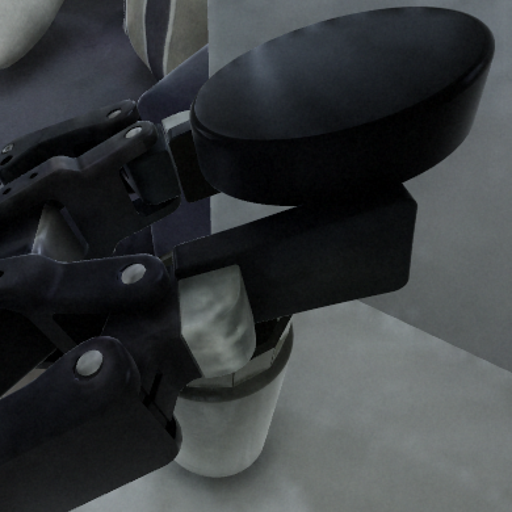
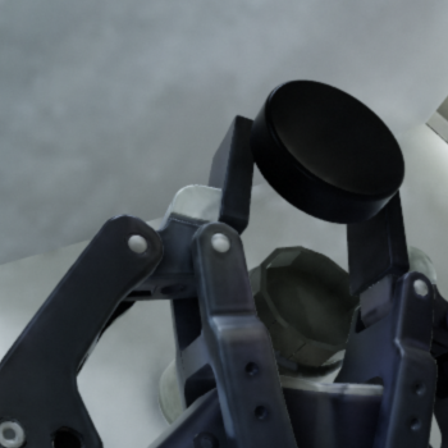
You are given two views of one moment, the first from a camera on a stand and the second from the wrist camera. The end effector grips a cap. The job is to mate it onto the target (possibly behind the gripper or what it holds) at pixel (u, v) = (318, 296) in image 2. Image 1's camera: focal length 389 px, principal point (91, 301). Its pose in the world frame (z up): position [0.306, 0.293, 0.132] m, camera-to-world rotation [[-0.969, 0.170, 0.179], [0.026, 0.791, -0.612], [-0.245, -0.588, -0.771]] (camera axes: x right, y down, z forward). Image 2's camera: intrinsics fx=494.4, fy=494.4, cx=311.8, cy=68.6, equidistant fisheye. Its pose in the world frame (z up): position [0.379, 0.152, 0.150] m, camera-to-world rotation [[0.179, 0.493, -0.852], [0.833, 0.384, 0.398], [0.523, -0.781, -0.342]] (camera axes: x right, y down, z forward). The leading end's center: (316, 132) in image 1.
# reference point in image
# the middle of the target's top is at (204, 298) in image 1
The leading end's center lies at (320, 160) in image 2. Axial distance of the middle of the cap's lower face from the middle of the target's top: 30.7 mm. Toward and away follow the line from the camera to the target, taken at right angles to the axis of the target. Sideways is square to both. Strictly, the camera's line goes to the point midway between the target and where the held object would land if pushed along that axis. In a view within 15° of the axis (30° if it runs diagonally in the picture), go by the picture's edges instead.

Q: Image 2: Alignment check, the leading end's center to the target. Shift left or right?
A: Right

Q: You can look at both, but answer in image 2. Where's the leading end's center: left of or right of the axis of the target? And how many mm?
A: Left, 25.8 mm

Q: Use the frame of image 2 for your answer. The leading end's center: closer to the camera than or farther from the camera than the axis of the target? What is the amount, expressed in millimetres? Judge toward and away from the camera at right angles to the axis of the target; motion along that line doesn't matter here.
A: Farther, 11.4 mm

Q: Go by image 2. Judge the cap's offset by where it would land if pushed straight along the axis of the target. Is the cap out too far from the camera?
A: Yes

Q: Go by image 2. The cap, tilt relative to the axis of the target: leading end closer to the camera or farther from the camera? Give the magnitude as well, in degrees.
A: Farther, 10°

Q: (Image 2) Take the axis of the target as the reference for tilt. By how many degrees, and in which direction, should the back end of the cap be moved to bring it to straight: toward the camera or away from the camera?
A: 10°, away from the camera
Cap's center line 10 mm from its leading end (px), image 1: (317, 80)
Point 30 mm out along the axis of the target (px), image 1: (201, 204)
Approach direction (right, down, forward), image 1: [0.25, 0.59, 0.77]
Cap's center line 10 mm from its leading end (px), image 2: (336, 138)
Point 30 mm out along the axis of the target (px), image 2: (376, 234)
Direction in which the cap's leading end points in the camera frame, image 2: [-0.46, 0.74, 0.49]
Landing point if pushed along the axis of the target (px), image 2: (269, 226)
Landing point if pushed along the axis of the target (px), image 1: (292, 242)

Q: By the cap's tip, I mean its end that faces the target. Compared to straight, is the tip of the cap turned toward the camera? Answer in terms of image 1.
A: Yes

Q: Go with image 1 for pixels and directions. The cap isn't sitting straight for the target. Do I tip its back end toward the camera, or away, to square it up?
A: Toward
